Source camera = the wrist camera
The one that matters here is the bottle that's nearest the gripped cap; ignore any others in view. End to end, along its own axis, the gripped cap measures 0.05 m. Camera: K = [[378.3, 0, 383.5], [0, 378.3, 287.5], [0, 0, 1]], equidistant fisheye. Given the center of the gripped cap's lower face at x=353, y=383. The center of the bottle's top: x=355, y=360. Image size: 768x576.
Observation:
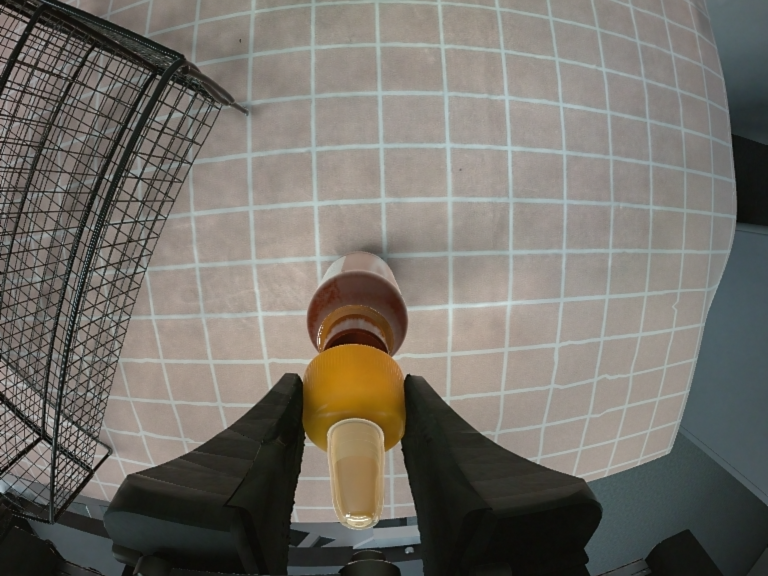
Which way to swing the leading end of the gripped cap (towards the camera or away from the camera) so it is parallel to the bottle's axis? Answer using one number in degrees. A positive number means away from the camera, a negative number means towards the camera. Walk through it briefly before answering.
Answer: If it were straight, the gripped cap would be seen about 27° from end-on
It's seen about 43° from end-on
Its back end leans 43 - 27 = 16° away from the camera, so its leading end points towards the camera
Answer: 16
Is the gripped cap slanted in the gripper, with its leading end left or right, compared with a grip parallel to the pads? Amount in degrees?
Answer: 0°
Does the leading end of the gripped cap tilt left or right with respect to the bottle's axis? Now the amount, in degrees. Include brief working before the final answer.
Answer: Leading end at x=353, y=383
30 mm back along its center line: x=354, y=459
If it were straight, that would be at x=351, y=436
The difference has a component of 3.3 px right
At about 3.94 px/mm, that's 3.3 / 3.94 = 0.8 mm
Its back end leans asin(0.8 / 30) = 2° that way, so its leading end points left
Answer: 2° left
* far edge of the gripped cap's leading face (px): x=352, y=417
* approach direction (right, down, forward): [-0.05, -0.21, 0.98]
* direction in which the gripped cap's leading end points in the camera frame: [-0.06, -0.47, 0.88]
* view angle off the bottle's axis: 23°
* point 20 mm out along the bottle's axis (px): x=354, y=384
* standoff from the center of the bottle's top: 18.6 mm
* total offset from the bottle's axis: 0.4 mm
